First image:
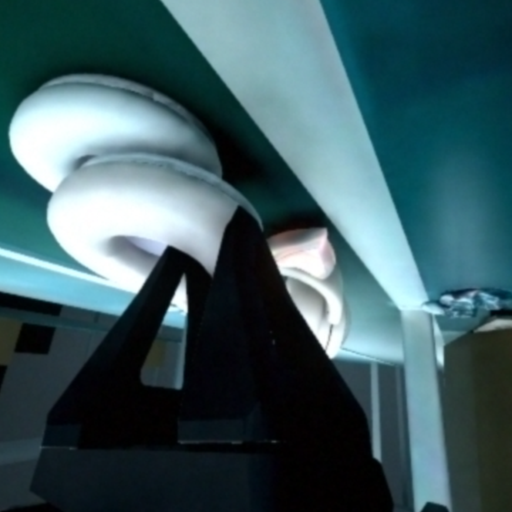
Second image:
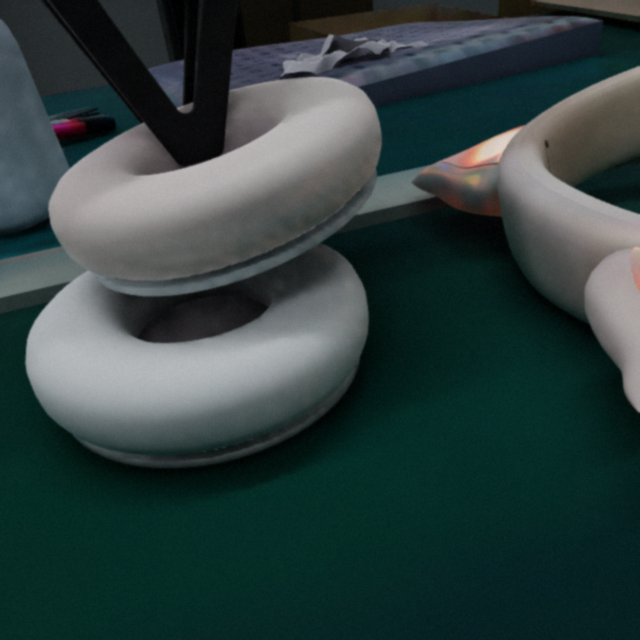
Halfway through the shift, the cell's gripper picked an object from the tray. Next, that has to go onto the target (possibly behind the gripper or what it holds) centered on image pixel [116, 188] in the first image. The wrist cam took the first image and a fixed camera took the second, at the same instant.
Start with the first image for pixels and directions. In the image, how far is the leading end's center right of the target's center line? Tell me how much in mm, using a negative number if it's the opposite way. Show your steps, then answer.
Leading end at (170, 219), target at (116, 188)
Gap along the axis ≈ 11.1 mm
Pushed straight on, it lands at (174, 198)
Its miss has a component of 58.6 px right
Scale that way ≈ 2.16 px/mm
Offset = 58.6 / 2.16 = 27.1 mm
=> +27.1
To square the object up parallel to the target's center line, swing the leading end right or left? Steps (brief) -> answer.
Leading end at (170, 219)
20 mm back along its center line: (158, 256)
If it were straight, that would be at (162, 259)
The difference has a component of 5.9 px left
At about 2.26 px/mm, that's 5.9 / 2.26 = 2.6 mm
Its back end leans asin(2.6 / 20) = 7° that way, so its leading end points right
=> left
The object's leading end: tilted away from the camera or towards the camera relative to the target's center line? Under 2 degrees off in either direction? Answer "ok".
away
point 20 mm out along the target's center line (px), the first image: (106, 227)
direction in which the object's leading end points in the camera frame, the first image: [0.20, -0.86, 0.47]
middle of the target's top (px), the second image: (192, 289)
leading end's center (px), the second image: (234, 212)
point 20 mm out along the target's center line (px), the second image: (176, 222)
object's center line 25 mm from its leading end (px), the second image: (202, 133)
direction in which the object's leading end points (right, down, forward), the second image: [0.27, 0.79, 0.55]
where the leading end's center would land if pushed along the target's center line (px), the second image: (240, 245)
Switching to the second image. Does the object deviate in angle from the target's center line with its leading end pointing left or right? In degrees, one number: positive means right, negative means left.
+10
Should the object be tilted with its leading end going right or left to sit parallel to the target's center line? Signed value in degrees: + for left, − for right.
+10
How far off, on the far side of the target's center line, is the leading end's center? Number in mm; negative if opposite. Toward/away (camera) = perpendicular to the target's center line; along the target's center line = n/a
+22.4
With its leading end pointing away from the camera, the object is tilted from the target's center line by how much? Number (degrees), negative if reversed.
0
